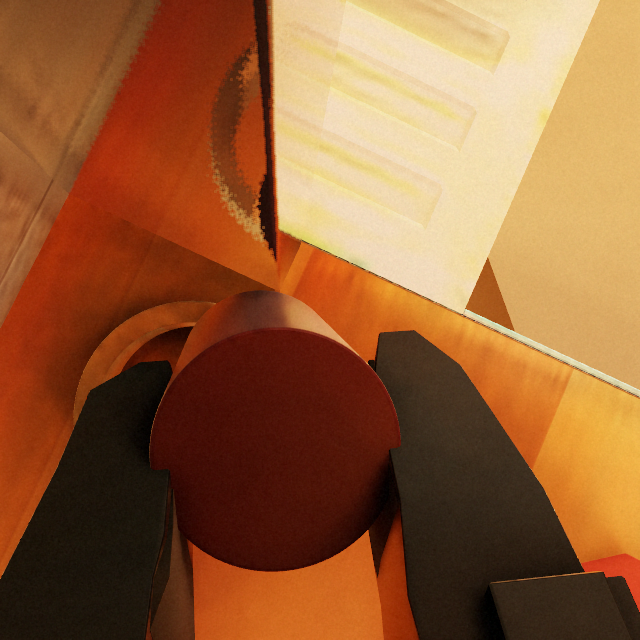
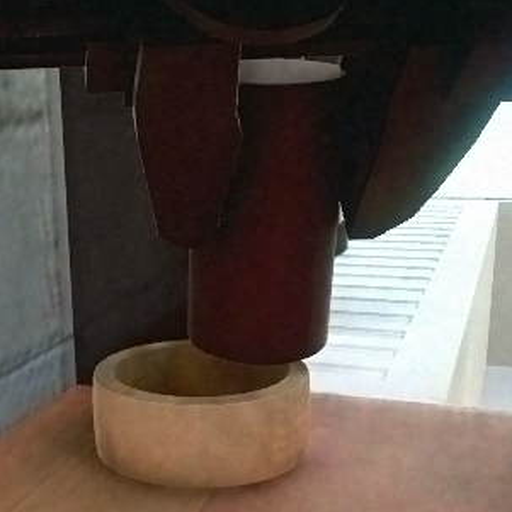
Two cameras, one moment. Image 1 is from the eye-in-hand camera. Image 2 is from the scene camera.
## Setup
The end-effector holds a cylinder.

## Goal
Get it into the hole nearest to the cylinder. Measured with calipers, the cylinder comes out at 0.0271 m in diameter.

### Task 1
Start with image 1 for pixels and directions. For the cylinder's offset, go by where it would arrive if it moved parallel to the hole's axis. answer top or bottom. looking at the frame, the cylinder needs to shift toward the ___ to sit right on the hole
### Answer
bottom
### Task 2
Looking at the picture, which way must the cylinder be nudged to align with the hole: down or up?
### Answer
Down
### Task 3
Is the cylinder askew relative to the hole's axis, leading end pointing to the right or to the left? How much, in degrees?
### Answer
left, 1°
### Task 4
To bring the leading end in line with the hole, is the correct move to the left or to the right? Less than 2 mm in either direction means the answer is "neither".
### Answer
left
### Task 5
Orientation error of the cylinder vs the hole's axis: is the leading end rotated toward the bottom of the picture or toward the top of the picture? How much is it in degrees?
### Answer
up, 9°
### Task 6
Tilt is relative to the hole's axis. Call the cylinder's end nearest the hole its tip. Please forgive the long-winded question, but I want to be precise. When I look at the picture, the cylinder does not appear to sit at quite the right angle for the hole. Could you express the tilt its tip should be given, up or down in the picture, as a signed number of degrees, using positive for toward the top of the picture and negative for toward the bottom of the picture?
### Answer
-9°
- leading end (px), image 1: [260, 368]
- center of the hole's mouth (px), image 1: [190, 415]
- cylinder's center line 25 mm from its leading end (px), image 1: [267, 399]
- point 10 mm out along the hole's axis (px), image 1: [186, 420]
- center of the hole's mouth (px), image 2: [200, 367]
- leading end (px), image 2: [256, 335]
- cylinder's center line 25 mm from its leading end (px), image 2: [262, 213]
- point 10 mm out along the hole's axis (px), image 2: [199, 316]
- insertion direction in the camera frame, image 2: [0.04, 0.96, 0.28]
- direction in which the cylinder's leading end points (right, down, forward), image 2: [0.03, 0.90, 0.43]
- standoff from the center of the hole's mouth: 0.004 m
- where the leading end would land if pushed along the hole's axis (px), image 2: [256, 352]
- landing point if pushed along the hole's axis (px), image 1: [260, 367]
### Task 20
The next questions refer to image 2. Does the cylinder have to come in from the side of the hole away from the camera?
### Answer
Yes
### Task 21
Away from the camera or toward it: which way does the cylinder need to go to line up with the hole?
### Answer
toward
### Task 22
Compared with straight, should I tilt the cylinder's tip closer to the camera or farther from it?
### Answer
Closer to the camera.
